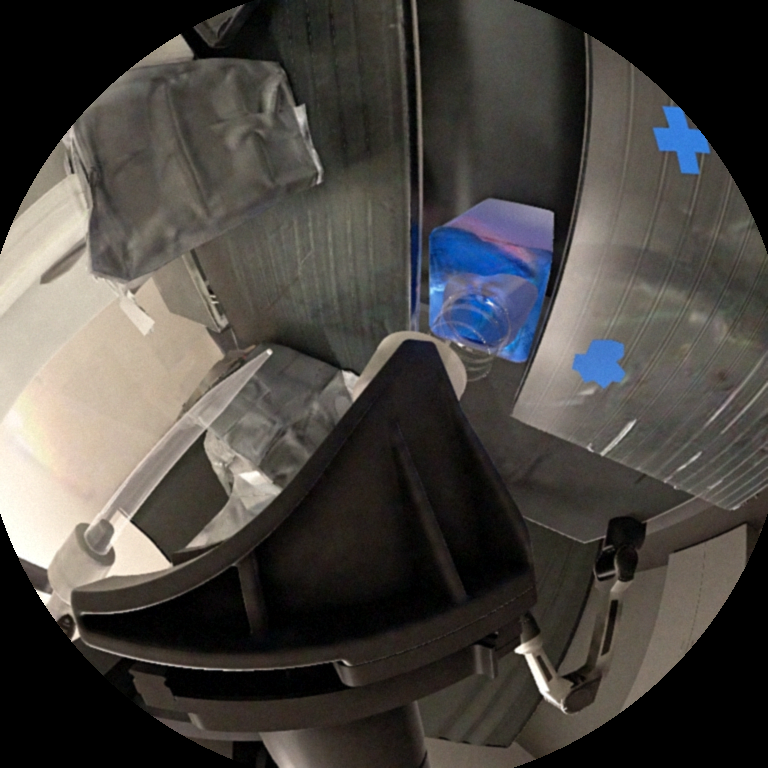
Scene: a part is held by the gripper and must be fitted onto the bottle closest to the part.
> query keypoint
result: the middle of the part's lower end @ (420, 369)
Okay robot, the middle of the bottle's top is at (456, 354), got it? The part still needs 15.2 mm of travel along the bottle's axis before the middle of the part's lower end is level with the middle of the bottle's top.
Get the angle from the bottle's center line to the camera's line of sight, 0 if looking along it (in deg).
44 degrees

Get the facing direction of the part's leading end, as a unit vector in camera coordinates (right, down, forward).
[0.44, -0.71, 0.55]

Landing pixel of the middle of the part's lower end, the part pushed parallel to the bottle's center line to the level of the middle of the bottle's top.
(434, 348)

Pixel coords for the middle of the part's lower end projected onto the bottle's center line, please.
(444, 376)

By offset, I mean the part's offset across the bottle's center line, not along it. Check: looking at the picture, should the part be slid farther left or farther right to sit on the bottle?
Farther right

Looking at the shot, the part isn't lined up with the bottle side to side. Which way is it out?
Left

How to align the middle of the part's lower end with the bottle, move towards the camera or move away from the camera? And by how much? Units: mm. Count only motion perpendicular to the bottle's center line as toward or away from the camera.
towards, 4.1 mm
